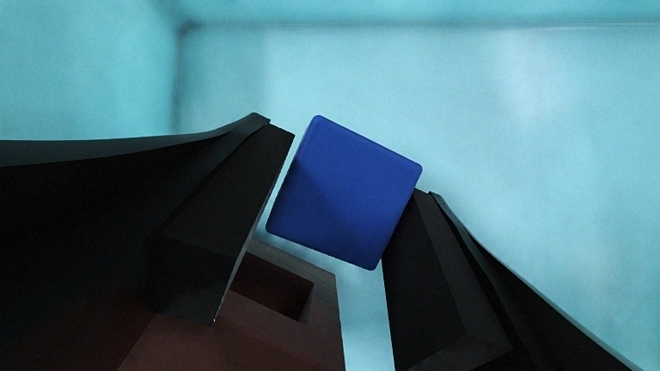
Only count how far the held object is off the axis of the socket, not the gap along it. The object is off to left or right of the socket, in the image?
Right
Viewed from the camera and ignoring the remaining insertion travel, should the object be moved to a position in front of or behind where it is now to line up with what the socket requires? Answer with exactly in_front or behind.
behind
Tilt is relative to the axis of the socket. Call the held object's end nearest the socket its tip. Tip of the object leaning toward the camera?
No
